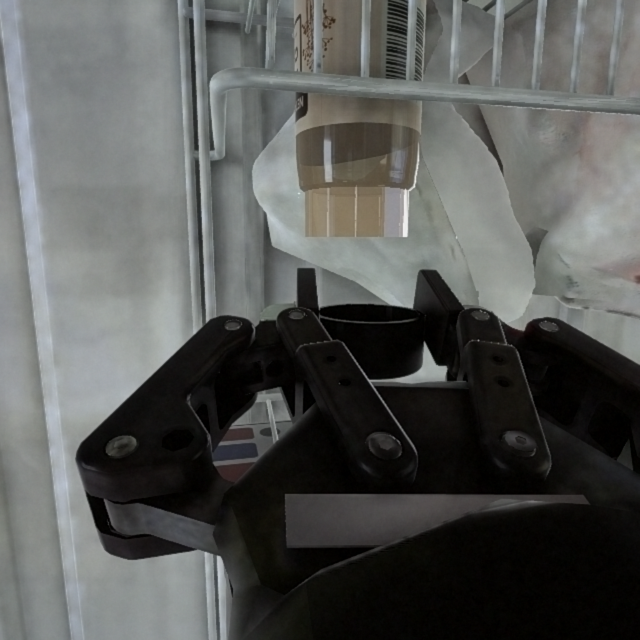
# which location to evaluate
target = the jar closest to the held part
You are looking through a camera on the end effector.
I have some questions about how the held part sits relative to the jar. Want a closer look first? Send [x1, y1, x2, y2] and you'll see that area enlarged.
[240, 180, 490, 430]
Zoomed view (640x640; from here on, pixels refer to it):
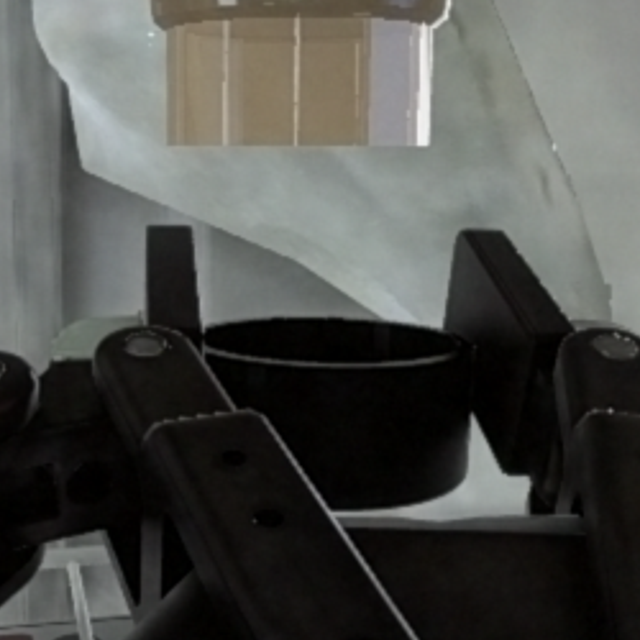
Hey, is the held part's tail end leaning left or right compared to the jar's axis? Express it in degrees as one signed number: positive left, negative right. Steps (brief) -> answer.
Leading end at (326, 338)
20 mm back along its center line: (322, 465)
If it were straight, that would be at (321, 465)
The difference has a component of 0.3 px right
At about 6.51 px/mm, that's 0.3 / 6.51 = 0.0 mm
Its tail end leans asin(0.0 / 20) = 0° that way
Answer: 0
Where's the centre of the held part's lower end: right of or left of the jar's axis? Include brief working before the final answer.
Leading end at (326, 338), jar at (295, 147)
Gap along the axis ≈ 28.2 mm
Pushed straight on, it lands at (332, 147)
Its miss has a component of 36.9 px right
Scale that way ≈ 6.85 px/mm
Offset = 36.9 / 6.85 = 5.4 mm
Answer: Right
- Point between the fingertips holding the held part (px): (316, 277)
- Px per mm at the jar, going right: 6.8
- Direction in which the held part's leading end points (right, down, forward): [0.01, -0.98, -0.19]
